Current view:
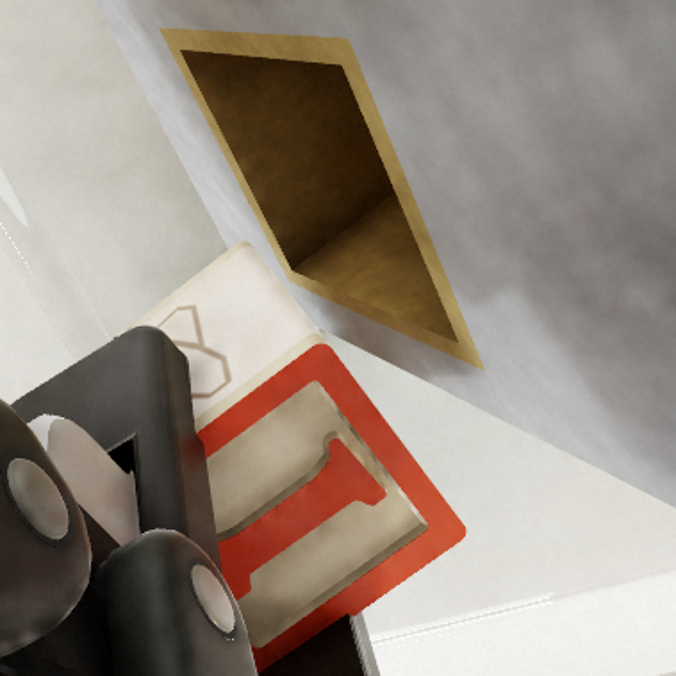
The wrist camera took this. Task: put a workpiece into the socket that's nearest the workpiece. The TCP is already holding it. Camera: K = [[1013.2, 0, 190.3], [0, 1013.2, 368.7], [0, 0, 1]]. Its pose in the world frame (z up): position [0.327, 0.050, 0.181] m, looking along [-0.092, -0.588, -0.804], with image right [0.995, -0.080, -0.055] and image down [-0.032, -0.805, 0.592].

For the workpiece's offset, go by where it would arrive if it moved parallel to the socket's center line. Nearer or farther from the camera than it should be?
farther
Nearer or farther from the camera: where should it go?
nearer
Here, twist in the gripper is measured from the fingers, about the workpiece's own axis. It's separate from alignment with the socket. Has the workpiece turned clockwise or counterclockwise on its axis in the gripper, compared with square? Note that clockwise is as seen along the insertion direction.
counterclockwise
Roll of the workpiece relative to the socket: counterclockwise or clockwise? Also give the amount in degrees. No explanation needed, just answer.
counterclockwise, 4.0 deg
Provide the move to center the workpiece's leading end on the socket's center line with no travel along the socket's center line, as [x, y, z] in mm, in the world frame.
[-9.3, 17.3, -3.5]
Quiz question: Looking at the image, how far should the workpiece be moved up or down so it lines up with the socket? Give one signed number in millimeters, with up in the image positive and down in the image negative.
+18.7 mm
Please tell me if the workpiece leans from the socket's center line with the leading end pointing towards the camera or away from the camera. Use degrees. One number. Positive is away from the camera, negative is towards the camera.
-17.1
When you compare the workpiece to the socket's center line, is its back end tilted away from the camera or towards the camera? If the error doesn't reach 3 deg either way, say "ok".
away
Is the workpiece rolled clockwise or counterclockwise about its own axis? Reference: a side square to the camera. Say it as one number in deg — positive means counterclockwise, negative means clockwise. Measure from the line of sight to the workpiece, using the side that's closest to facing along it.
-32.3
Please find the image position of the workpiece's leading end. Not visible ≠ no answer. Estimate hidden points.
(351, 376)
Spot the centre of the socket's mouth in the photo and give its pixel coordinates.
(311, 188)
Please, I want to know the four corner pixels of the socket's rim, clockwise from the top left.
(179, 49), (341, 65), (459, 343), (291, 270)
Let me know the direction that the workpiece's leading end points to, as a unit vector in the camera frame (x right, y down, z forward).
[0.79, -0.60, -0.11]
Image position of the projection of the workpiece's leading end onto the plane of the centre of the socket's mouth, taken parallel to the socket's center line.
(398, 338)
